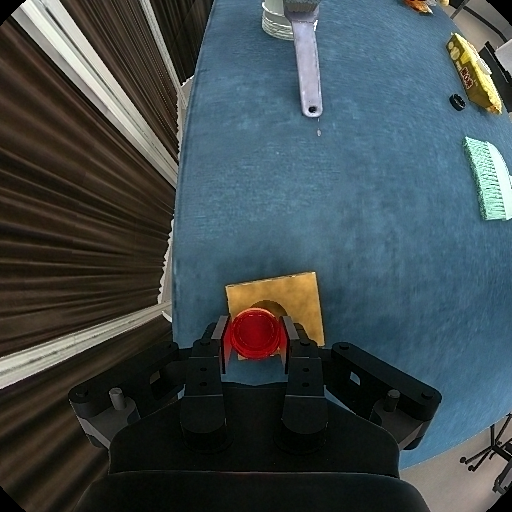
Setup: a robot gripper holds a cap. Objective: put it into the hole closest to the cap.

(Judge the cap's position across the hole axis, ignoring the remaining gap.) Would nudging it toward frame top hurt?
Yes
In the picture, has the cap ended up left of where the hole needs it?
Yes
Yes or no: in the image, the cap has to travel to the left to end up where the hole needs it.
No
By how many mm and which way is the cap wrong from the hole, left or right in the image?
9 mm left
